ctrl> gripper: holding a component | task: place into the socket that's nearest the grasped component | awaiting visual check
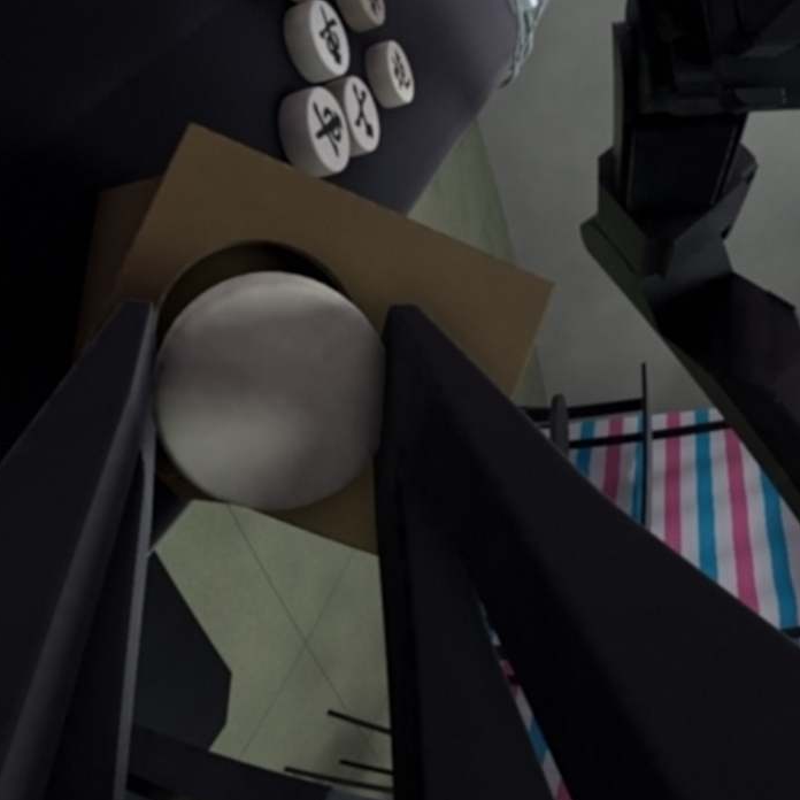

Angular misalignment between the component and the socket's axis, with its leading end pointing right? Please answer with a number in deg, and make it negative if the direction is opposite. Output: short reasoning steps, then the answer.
Leading end at (267, 378)
10 mm back along its center line: (273, 401)
If it were straight, that would be at (272, 389)
The difference has a component of 1.8 px right
At about 9.4 px/mm, that's 1.8 / 9.4 = 0.2 mm
Its back end leans asin(0.2 / 10) = 1° that way, so its leading end points left
Answer: -1
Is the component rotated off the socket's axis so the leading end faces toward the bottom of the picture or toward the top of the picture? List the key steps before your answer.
Leading end at (267, 378)
10 mm back along its center line: (273, 401)
If it were straight, that would be at (272, 389)
The difference has a component of 12.3 px toward the bottom of the picture
At about 9.15 px/mm, that's 12.3 / 9.15 = 1.3 mm
Its back end leans asin(1.3 / 10) = 7° that way, so its leading end points toward the top of the picture
Answer: up
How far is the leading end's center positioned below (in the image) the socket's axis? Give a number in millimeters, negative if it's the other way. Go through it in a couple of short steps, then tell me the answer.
Leading end at (267, 378), socket at (255, 345)
Gap along the axis ≈ 4.5 mm
Pushed straight in, it lands at (266, 374)
Its miss has a component of 29.3 px toward the bottom of the picture
Scale that way ≈ 7.71 px/mm
Offset = 29.3 / 7.71 = 3.8 mm
Answer: 3.8
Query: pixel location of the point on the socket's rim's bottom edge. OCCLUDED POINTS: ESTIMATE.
(255, 449)
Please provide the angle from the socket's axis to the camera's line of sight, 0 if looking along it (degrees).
4 deg
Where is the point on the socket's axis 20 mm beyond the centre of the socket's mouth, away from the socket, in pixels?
(261, 358)
